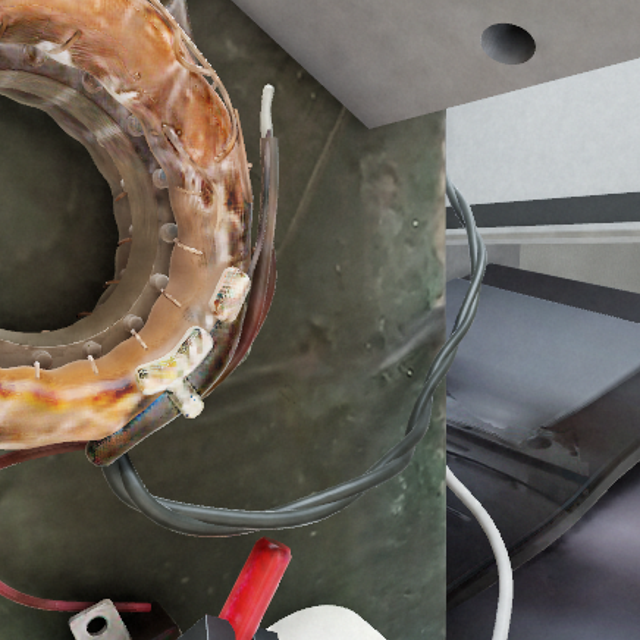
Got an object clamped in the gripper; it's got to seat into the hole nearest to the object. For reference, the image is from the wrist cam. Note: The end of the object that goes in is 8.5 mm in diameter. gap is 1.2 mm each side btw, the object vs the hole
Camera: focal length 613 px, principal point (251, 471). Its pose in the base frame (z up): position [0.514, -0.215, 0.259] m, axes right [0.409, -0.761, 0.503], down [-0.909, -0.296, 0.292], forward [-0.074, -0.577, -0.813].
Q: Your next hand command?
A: Shift the object 3 mm toward the camera. Then push it straight in.

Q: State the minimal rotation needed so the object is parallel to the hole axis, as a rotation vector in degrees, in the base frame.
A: [0, 0, 1]

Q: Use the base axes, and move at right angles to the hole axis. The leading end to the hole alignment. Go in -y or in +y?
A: +y

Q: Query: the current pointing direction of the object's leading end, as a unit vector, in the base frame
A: [1.00, -0.02, 0.01]

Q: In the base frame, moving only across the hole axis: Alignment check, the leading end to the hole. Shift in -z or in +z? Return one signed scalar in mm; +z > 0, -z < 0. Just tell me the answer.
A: 3
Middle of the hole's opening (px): (507, 44)
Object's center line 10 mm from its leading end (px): (256, 584)
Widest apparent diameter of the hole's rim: 56 px
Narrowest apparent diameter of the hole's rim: 40 px
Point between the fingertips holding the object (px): (219, 639)
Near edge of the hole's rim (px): (516, 25)
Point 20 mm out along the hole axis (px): (462, 141)
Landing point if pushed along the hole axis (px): (500, 54)
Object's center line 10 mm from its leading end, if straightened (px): (257, 584)
